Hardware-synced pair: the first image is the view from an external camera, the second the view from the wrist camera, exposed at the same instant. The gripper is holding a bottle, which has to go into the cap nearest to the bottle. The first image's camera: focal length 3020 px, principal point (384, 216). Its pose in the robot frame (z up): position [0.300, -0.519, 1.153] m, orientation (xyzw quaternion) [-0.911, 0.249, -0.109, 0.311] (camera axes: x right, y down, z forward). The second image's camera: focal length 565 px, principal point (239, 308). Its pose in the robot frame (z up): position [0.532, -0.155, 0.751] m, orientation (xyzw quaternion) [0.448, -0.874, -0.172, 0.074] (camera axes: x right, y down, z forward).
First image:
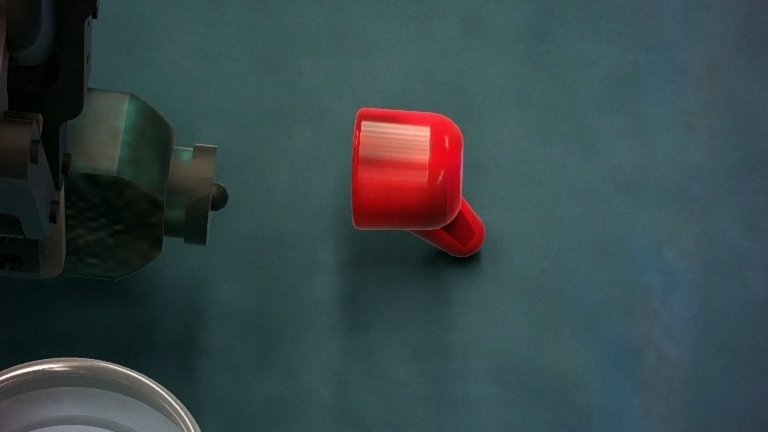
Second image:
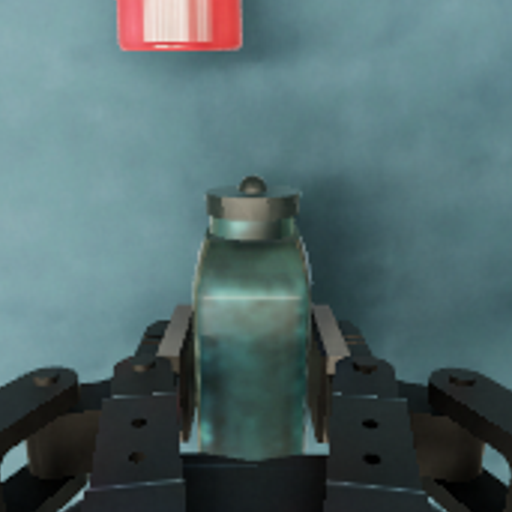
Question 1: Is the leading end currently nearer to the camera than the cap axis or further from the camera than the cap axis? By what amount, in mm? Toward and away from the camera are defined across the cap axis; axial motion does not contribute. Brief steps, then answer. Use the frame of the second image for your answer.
The second image: leading end at (253, 174), cap at (181, 49)
The first image: leading end at (228, 198), cap at (355, 168)
Let g be the gap along the axis, d the offset away from the second image's camera, and s the offset to the right in the second image
s ≈ 16.1 mm
In the second image it looks 27.8 mm out along the axis: 1.0 g - 0.01 d = 27.8
In the first image it looks 8.0 mm across the axis (down is positive): 0.59 d + 0.81 s = 8.0
Solving: g = 27.7 mm, d = -8.5 mm
Answer: Nearer, 8.5 mm

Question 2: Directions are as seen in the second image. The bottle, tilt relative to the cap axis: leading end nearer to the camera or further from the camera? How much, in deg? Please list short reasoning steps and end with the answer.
Leading end at (253, 174)
50 mm back along its center line: (252, 362)
If it were straight, that would be at (253, 354)
The difference has a component of 9.0 px nearer to the camera
At about 1.84 px/mm, that's 9.0 / 1.84 = 4.9 mm
Its back end leans asin(4.9 / 50) = 6° that way, so its leading end points further from the camera
Answer: Further, 6 deg

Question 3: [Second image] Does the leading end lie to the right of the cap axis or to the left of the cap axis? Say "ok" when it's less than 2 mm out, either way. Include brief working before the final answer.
Leading end at (253, 174), cap at (181, 49)
Gap along the axis ≈ 27.7 mm
Pushed straight in, it lands at (252, 49)
Its miss has a component of 70.6 px to the right
Scale that way ≈ 4.38 px/mm
Offset = 70.6 / 4.38 = 16.1 mm
Answer: Right
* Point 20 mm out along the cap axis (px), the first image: (270, 165)
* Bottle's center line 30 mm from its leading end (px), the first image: (98, 184)
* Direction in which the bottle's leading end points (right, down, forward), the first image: [0.99, 0.11, 0.01]
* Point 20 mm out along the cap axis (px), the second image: (186, 137)
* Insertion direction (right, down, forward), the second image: [-0.01, -0.90, -0.43]
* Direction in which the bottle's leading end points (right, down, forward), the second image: [0.00, -0.94, -0.34]
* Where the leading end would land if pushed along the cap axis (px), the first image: (349, 203)

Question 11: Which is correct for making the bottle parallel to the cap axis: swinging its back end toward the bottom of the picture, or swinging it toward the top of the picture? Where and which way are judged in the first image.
Down

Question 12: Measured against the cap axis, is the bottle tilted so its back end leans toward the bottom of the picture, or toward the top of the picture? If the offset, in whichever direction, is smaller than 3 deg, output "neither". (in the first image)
Up

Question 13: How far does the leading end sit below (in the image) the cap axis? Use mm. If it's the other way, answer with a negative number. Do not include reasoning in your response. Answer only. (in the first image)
8.1

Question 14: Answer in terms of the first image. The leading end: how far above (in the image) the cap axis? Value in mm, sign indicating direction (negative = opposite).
-8.1
